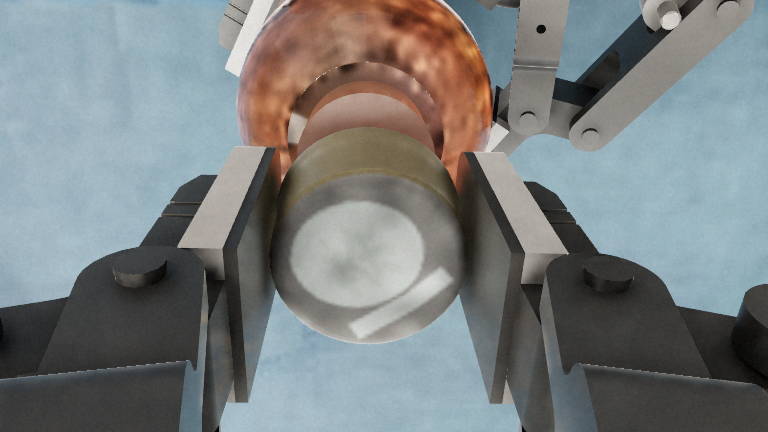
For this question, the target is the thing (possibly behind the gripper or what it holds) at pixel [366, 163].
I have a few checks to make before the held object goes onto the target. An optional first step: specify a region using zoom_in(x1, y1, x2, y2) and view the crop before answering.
zoom_in(150, 0, 480, 330)
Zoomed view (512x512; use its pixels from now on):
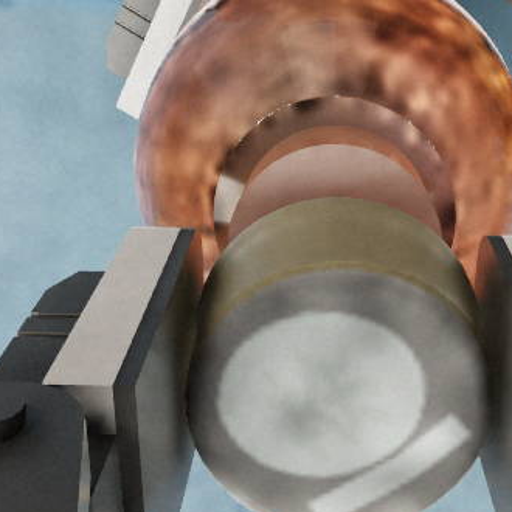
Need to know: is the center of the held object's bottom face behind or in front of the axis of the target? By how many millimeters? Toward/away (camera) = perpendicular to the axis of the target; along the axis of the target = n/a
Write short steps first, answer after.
Leading end at (338, 331), target at (335, 253)
Gap along the axis ≈ 8.2 mm
Pushed straight on, it lands at (337, 308)
Its miss has a component of 55.6 px away from the viewer
Scale that way ≈ 8.25 px/mm
Offset = 55.6 / 8.25 = 6.7 mm
=> behind, 6.7 mm
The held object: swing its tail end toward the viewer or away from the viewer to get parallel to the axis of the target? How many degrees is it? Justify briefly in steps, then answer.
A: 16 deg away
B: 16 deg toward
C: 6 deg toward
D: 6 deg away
Leading end at (338, 331)
10 mm back along its center line: (340, 373)
If it were straight, that would be at (339, 363)
The difference has a component of 10.1 px away from the viewer
At about 9.29 px/mm, that's 10.1 / 9.29 = 1.1 mm
Its tail end leans asin(1.1 / 10) = 6° that way, so its leading end points toward the viewer
=> C
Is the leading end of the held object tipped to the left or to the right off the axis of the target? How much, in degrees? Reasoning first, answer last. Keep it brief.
Leading end at (338, 331)
10 mm back along its center line: (340, 373)
If it were straight, that would be at (339, 363)
The difference has a component of 0.7 px to the right
At about 9.96 px/mm, that's 0.7 / 9.96 = 0.1 mm
Its tail end leans asin(0.1 / 10) = 1° that way, so its leading end points to the left
=> left, 1 deg
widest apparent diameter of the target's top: 218 px
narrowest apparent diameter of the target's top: 210 px
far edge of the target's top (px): (338, 355)
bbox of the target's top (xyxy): [225, 143, 443, 354]
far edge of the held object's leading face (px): (341, 450)
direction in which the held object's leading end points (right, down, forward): [-0.04, -0.43, 0.90]
